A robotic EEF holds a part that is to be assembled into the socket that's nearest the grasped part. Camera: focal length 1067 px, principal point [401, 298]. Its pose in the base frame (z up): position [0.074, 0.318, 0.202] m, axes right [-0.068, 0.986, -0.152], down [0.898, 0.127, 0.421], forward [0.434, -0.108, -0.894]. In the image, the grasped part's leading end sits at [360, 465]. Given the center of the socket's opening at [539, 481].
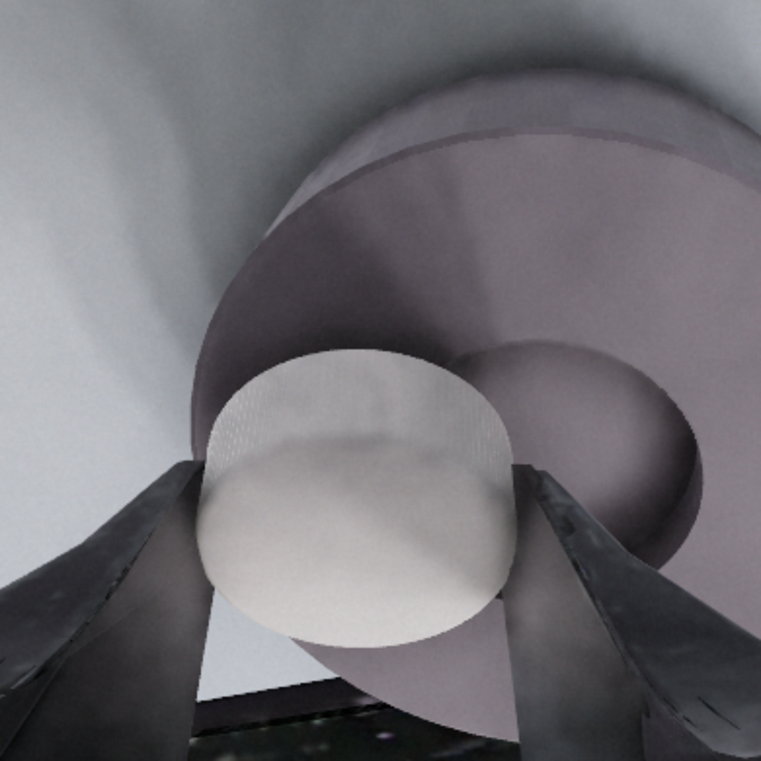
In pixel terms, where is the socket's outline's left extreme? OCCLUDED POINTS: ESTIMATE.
[384, 449]
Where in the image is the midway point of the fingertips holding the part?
[358, 462]
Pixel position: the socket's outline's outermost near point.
[572, 343]
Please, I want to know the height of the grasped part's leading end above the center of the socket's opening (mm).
8.1 mm
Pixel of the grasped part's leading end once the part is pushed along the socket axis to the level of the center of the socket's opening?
[370, 434]
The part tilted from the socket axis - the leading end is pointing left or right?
Left
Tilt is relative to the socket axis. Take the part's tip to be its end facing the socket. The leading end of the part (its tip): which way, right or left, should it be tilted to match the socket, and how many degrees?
Right, 10.1°
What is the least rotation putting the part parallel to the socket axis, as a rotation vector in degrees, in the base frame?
[9, -11, 0]
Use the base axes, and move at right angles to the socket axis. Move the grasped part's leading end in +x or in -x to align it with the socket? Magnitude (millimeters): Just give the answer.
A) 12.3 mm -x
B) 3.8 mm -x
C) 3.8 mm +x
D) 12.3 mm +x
C
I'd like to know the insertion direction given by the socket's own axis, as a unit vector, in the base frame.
[0.00, 0.00, -1.00]
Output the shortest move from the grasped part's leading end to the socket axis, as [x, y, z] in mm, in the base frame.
[3.8, 25.5, 0.0]
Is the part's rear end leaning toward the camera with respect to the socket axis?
No
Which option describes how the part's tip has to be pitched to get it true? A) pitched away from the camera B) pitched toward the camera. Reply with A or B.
A
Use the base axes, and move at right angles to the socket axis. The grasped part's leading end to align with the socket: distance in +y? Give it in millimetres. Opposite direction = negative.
+25.5
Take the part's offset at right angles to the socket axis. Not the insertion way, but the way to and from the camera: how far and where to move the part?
2.0 mm farther from the camera
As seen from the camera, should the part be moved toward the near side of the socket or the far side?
far
